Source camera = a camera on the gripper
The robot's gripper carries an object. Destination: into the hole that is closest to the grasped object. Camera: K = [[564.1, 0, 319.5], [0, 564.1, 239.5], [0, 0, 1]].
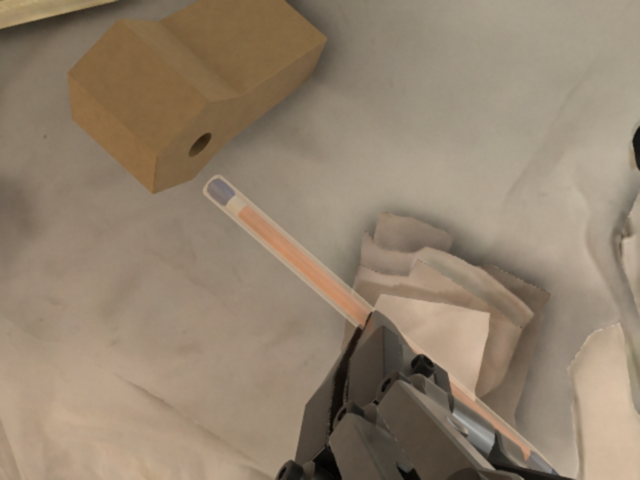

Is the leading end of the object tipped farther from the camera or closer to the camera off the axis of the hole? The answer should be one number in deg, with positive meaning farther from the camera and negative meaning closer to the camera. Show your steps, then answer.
If it were straight, the object would be seen about 74° from end-on
It's seen about 75° from end-on
Its rear end leans 75 - 74 = 1° farther from the camera, so its leading end points closer to the camera
Answer: -1
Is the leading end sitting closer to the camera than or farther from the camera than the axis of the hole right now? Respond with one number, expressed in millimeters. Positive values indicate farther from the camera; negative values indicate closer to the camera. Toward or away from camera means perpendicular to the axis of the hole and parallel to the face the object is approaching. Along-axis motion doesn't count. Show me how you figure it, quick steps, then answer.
Leading end at [210, 183], hole at [200, 144]
Gap along the axis ≈ 11.1 mm
Pushed straight in, it lands at [184, 159]
Its miss has a component of 1.8 px closer to the camera
Scale that way ≈ 1.11 px/mm
Offset = 1.8 / 1.11 = 1.6 mm
Answer: -1.6
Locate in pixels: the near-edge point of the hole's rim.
[196, 140]
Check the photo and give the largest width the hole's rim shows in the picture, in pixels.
32 px
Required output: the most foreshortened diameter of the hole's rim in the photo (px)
11 px
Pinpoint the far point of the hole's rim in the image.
[203, 148]
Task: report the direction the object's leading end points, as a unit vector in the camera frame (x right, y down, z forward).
[-0.76, -0.65, 0.06]
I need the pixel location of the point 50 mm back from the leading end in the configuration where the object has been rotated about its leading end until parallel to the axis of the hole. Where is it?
[330, 293]
